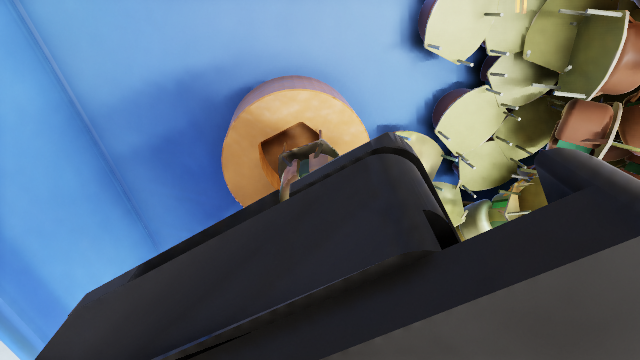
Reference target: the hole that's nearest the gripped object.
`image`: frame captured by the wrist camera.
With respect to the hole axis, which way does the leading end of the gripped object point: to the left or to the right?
Right

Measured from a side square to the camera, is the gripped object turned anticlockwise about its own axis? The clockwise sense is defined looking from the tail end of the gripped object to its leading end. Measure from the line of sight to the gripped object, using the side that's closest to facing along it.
Yes
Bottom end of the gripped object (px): (314, 165)
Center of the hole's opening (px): (298, 164)
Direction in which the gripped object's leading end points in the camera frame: [-0.02, -0.50, 0.87]
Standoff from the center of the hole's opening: 1.4 mm
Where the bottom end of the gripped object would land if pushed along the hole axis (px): (314, 163)
